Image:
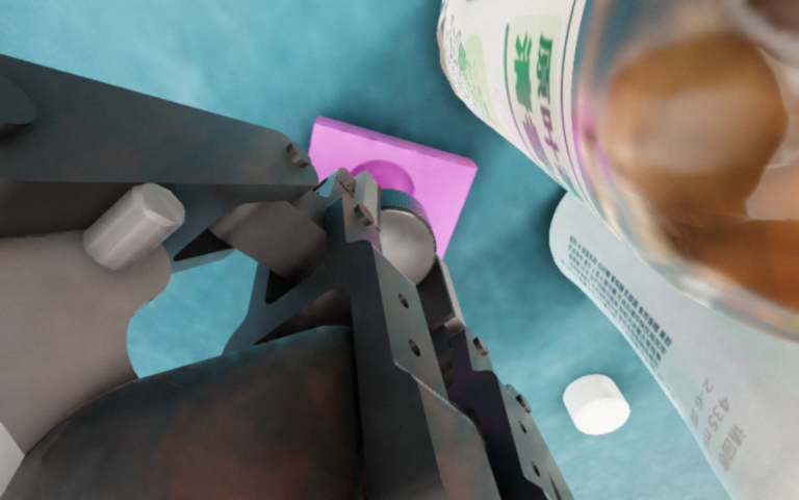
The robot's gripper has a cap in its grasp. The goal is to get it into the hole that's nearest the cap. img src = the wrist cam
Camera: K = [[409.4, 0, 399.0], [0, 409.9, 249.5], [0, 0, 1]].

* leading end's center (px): (386, 230)
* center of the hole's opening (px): (378, 195)
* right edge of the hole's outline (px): (415, 195)
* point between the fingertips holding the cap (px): (382, 244)
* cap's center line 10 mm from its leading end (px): (387, 243)
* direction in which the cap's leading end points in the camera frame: [-0.07, -0.45, 0.89]
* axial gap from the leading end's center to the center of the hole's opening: 39.3 mm
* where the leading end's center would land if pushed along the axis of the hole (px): (385, 189)
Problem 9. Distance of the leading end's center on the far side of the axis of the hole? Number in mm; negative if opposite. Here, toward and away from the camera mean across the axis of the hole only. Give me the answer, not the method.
-2.7
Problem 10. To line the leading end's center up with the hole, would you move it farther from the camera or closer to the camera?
farther
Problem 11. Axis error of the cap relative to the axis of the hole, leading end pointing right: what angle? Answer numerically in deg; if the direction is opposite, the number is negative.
-1.6
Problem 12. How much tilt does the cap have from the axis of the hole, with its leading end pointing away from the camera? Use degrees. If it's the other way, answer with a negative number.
2.1
